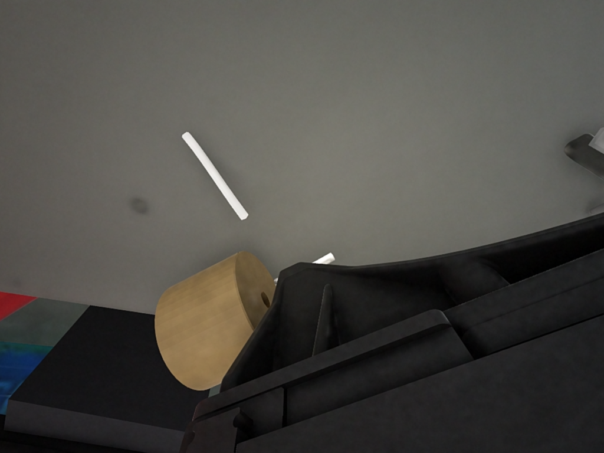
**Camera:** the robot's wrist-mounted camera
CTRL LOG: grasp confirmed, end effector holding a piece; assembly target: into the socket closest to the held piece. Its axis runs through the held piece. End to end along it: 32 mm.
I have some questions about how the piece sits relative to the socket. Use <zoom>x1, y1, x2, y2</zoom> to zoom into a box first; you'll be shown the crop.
<zoom>220, 240, 320, 340</zoom>
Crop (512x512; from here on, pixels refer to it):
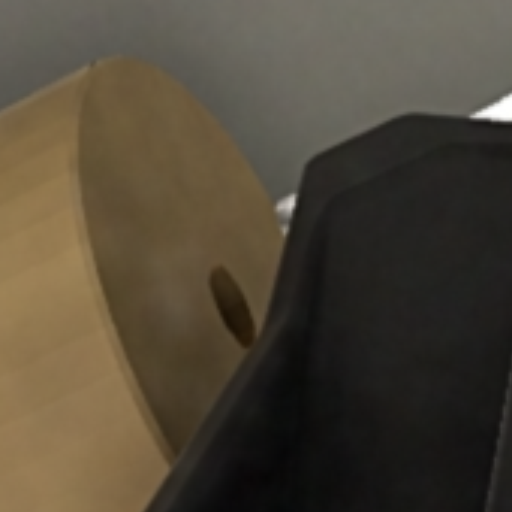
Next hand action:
Tilt the piece's back end 6° away from the camera, pivoting on its leading end. Move the piece 5.1 mm down in the image and 1.8 mm toward the camera. Then guide it straight in.
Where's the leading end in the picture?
(284, 221)
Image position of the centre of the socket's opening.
(232, 305)
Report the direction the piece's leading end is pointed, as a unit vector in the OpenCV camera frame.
[-0.87, 0.44, 0.23]
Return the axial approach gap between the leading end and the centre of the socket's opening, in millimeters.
7.5 mm
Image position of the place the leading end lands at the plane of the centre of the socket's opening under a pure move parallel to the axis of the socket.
(217, 253)
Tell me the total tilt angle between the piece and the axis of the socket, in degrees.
6°
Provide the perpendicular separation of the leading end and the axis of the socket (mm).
5.4 mm
